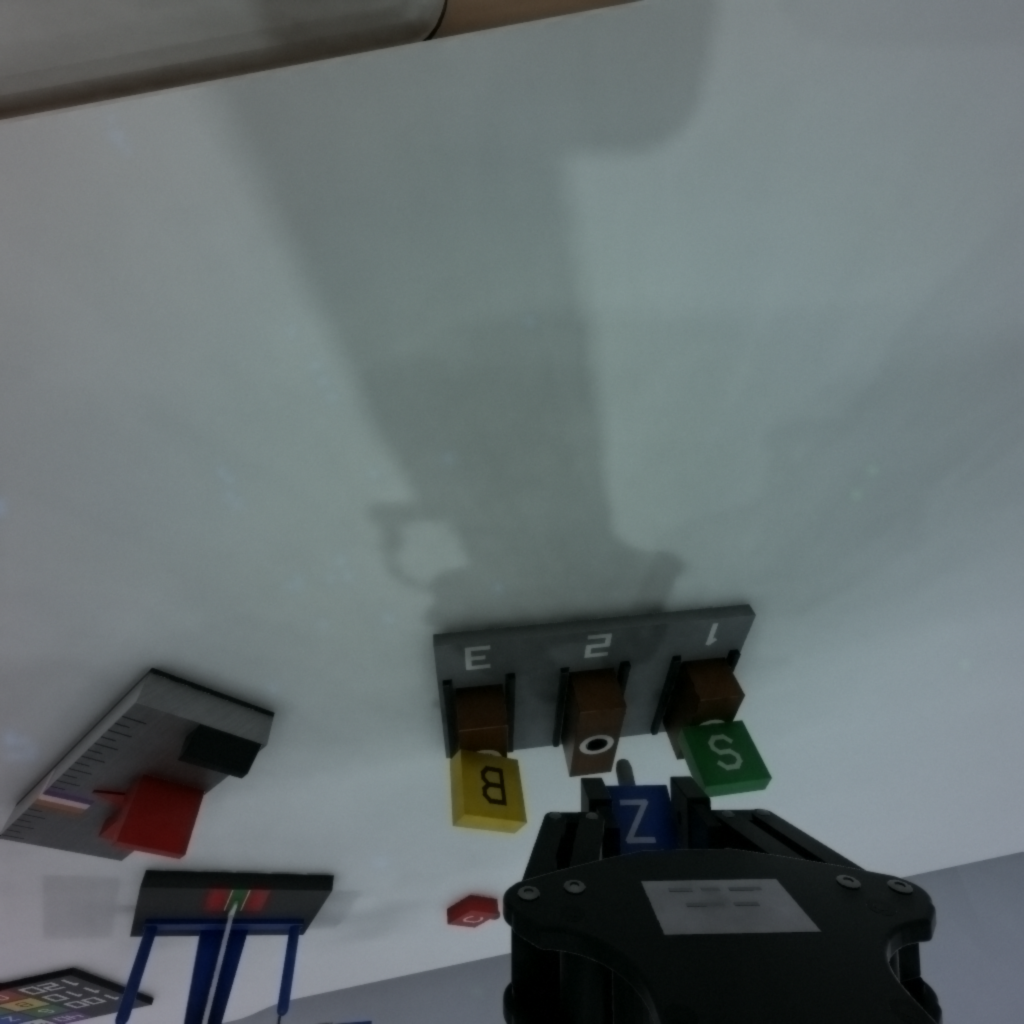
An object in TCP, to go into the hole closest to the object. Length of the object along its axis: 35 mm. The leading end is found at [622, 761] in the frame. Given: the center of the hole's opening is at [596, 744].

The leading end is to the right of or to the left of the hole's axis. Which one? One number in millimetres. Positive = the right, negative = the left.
7.7
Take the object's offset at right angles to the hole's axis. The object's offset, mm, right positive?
7.7 mm
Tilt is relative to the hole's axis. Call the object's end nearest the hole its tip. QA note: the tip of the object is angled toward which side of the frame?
Right
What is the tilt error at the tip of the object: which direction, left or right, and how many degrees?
Right, 6°
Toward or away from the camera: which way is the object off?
Toward the camera
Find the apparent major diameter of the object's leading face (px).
14
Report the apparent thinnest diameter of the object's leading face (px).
7
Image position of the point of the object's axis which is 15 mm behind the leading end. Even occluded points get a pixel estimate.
[630, 802]
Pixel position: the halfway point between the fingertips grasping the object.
[635, 804]
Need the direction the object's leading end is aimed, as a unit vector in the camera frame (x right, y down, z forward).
[-0.02, -0.59, 0.81]
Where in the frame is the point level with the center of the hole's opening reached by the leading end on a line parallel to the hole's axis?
[613, 730]
